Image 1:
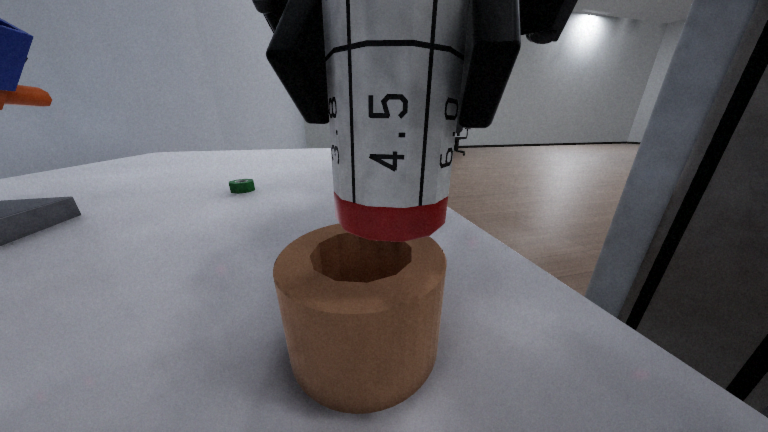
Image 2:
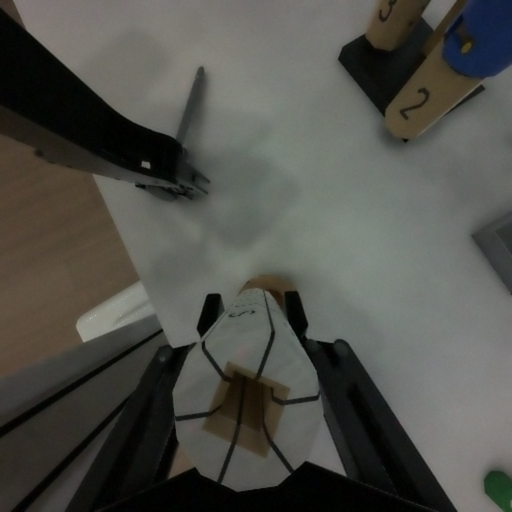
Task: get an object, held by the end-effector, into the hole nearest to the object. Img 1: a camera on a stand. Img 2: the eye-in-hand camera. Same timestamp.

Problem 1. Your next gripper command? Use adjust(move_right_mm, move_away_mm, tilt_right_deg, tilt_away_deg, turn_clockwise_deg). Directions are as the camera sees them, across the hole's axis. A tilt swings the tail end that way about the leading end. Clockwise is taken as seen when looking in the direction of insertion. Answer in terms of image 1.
adjust(-8.9, 7.3, -1, 0, 0)
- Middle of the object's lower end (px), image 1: (390, 219)
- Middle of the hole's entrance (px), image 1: (362, 251)
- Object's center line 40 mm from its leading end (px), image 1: (394, 58)
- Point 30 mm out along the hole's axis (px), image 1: (358, 161)
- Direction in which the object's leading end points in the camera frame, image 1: [-0.02, 0.93, 0.36]
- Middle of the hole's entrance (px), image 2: (268, 310)
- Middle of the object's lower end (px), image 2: (255, 308)
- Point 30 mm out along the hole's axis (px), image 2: (272, 321)
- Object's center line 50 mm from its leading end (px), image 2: (252, 337)
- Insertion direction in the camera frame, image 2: [0.00, 0.10, 1.00]
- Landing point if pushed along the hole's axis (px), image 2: (255, 304)
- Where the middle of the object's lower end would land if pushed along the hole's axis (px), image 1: (389, 262)
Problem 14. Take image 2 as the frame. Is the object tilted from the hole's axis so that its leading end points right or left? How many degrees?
Right, 1°
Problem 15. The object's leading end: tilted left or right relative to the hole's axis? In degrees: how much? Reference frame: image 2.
Right, 1°
